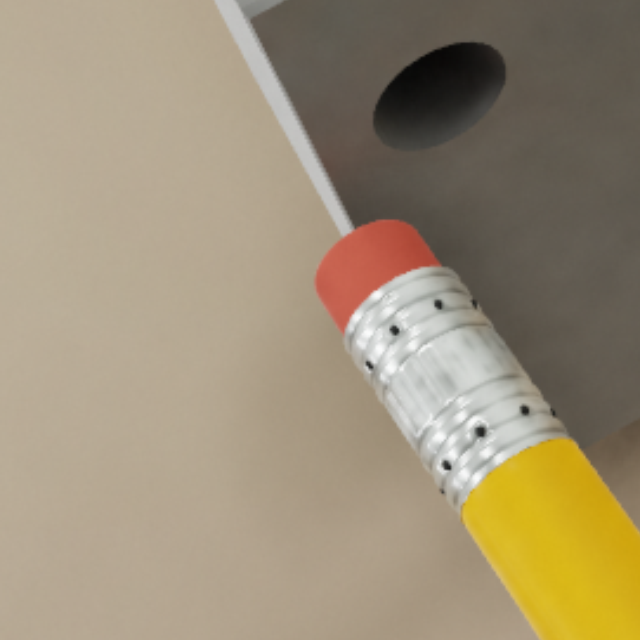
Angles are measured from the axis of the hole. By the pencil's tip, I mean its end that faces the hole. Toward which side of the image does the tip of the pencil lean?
Left
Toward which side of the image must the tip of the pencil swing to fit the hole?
Right
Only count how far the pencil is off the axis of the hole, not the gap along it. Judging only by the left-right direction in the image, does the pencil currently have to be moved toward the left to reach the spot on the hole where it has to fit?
No
